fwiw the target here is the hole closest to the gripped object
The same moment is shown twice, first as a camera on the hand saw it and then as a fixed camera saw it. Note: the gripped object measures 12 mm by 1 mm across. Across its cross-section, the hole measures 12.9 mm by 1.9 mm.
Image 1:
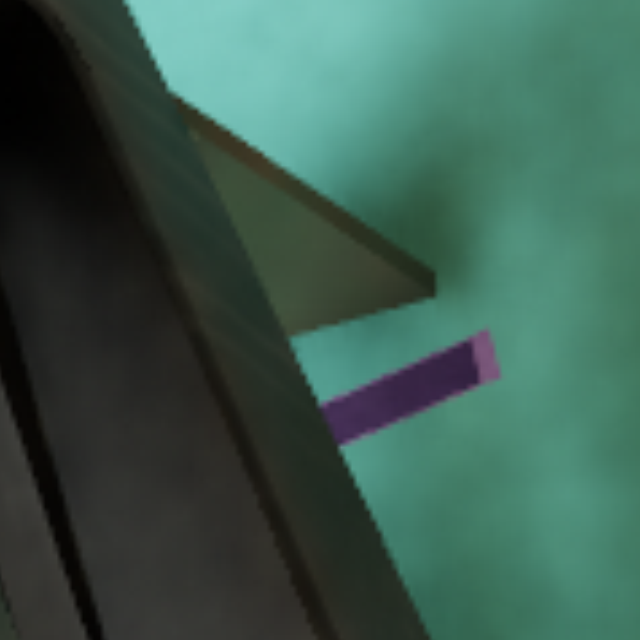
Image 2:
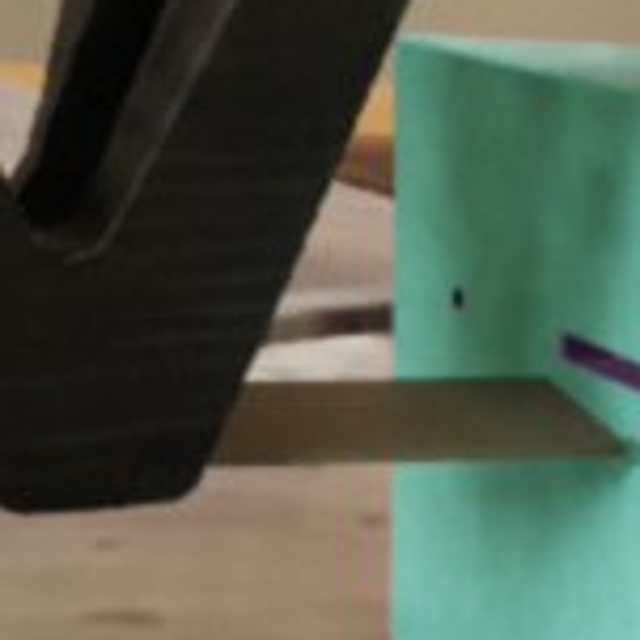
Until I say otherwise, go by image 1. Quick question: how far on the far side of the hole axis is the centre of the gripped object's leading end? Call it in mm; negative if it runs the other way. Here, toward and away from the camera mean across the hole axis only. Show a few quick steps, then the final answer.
Image 1: leading end at x=302, y=322, hole at x=331, y=425
Image 2: leading end at x=584, y=415, hole at x=609, y=364
Let g be the gap along the axis, d the offset away from image 1's camera, and s the offset downward in image 1
s ≈ -2.5 mm
In image 1 it looks 3.0 mm out along the axis: 0.63 g + 0.78 d + 0.01 s = 3.0
In image 2 it looks 2.0 mm out along the axis: 0.87 g - 0.19 d - 0.45 s = 2.0
Solving: g = 1.6 mm, d = 2.6 mm
Final answer: 2.6

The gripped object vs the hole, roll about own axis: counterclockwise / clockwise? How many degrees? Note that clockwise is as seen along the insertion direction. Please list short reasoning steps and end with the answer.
Across its leading end, its midline runs from x=301, y=310 to x=302, y=334
Matched to the hole, that would run from x=299, y=311 to x=304, y=333
So it's rolled about 10° clockwise
Final answer: Clockwise, 10°

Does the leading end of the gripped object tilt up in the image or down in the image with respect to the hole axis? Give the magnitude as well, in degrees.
Up, 2°

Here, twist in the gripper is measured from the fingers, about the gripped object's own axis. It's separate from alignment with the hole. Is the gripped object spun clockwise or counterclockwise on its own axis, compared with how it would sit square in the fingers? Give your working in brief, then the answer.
Across its leading end, its midline runs from x=301, y=310 to x=302, y=334
Square in the fingers, that would run from x=300, y=310 to x=304, y=334
So it's rolled about 8° clockwise
Final answer: Clockwise
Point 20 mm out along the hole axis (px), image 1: x=29, y=207
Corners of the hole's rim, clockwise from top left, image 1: x=188, y=465, x=470, y=339, x=481, y=382, x=196, y=508
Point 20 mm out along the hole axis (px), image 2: x=335, y=380
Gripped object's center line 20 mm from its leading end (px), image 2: x=311, y=423
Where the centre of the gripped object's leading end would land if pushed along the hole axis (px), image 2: x=603, y=413
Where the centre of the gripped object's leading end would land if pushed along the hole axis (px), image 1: x=324, y=338

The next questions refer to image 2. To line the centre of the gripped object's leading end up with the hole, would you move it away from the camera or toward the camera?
Toward
